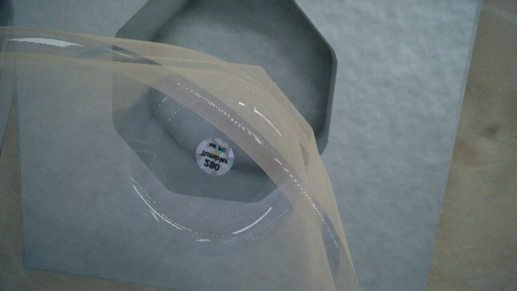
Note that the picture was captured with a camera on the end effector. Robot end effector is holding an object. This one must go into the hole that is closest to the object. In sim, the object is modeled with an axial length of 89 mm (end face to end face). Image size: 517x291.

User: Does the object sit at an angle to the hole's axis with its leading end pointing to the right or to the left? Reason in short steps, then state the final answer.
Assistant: Leading end at [217, 154]
50 mm back along its center line: [160, 220]
If it were straight, that would be at [167, 210]
The difference has a component of 7.4 px to the left
At about 4.43 px/mm, that's 7.4 / 4.43 = 1.7 mm
Its rear end leans asin(1.7 / 50) = 2° that way, so its leading end points to the right
Answer: Right
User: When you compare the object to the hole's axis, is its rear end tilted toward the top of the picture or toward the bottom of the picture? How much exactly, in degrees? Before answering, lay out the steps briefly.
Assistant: Leading end at [217, 154]
50 mm back along its center line: [160, 220]
If it were straight, that would be at [167, 210]
The difference has a component of 10.6 px toward the bottom of the picture
At about 4.31 px/mm, that's 10.6 / 4.31 = 2.5 mm
Its rear end leans asin(2.5 / 50) = 3° that way, so its leading end points toward the top of the picture
Answer: Down, 3°
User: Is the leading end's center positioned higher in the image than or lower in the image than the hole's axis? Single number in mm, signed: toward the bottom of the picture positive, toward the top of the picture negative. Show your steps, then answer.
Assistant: Leading end at [217, 154], hole at [219, 93]
Gap along the axis ≈ 2.6 mm
Pushed straight in, it lands at [218, 152]
Its miss has a component of 59.0 px toward the bottom of the picture
Scale that way ≈ 3.0 px/mm
Offset = 59.0 / 3.0 = 19.7 mm
Answer: 19.7
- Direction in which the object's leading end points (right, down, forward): [0.16, -0.27, 0.95]
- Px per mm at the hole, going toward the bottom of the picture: 3.1
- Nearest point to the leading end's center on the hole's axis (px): [217, 94]
